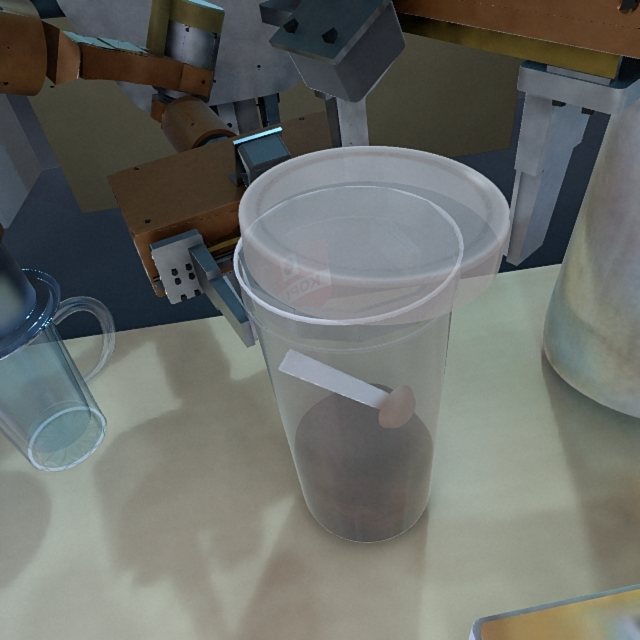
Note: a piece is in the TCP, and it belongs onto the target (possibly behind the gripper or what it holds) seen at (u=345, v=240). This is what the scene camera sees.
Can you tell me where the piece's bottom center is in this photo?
(370, 240)
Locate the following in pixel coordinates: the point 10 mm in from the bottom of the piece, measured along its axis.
(371, 217)
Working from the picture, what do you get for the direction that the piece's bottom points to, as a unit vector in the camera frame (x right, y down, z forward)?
[0.02, 0.75, 0.66]
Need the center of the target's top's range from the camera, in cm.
22.3 cm
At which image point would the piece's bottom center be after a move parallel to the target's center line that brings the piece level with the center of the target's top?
(371, 257)
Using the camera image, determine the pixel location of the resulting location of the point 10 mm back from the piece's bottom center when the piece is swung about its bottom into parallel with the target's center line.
(369, 218)
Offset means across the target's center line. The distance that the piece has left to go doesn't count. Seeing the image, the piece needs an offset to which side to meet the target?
The left
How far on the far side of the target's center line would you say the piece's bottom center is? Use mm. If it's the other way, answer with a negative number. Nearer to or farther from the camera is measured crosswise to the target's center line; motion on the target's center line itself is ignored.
-13.2
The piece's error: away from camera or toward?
Toward the camera.
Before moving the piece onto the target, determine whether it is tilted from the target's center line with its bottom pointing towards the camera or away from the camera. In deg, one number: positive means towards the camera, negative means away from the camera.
2
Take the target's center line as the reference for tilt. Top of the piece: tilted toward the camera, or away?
Away
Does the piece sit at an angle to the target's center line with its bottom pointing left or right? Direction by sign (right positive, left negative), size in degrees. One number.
-5
